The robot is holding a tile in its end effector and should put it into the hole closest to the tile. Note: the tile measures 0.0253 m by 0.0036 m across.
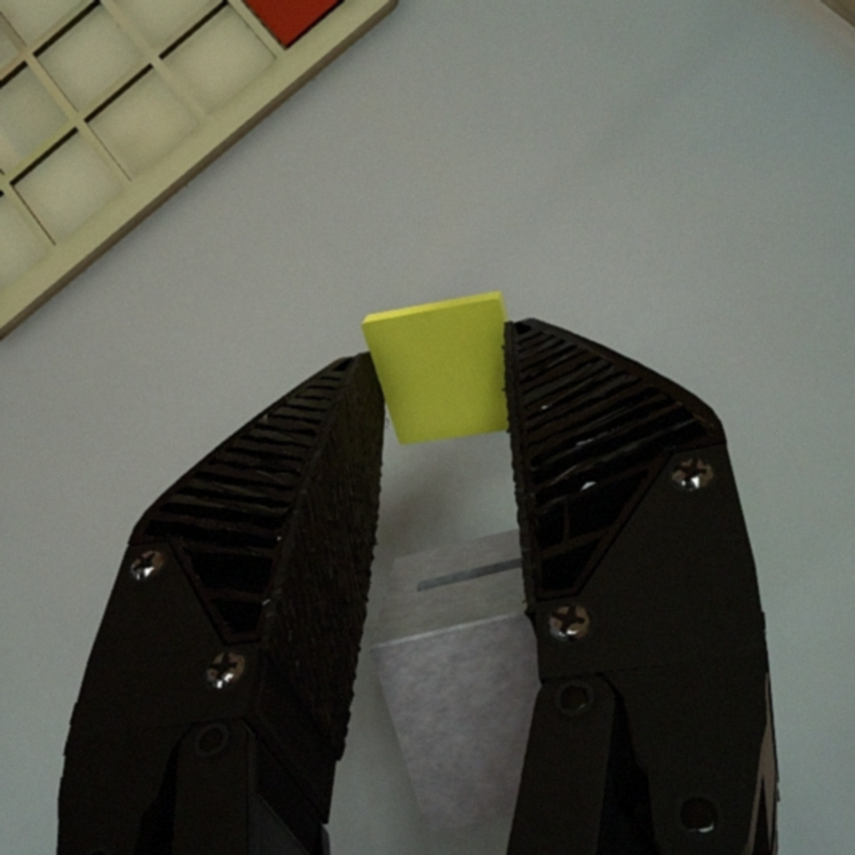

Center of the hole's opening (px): (485, 570)
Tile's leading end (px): (465, 431)
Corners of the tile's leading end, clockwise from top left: (403, 435), (532, 417), (530, 427), (399, 445)
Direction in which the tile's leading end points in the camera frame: [0.26, 0.86, 0.44]
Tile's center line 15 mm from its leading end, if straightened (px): (443, 354)
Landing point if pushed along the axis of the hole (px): (501, 561)
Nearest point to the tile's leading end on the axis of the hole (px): (448, 439)

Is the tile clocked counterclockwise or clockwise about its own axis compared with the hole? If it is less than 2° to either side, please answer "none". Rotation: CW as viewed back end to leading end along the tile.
Clockwise

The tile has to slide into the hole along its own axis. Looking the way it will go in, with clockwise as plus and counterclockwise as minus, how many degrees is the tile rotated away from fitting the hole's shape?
+12°

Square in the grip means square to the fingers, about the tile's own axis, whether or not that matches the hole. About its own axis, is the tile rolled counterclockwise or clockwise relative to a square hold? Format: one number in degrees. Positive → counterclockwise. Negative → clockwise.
-5

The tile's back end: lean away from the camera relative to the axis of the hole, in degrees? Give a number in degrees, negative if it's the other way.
-15

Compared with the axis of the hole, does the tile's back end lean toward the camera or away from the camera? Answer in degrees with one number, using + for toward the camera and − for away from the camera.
+15

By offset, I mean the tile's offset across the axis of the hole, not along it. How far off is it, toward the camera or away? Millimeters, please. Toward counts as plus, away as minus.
-3 mm
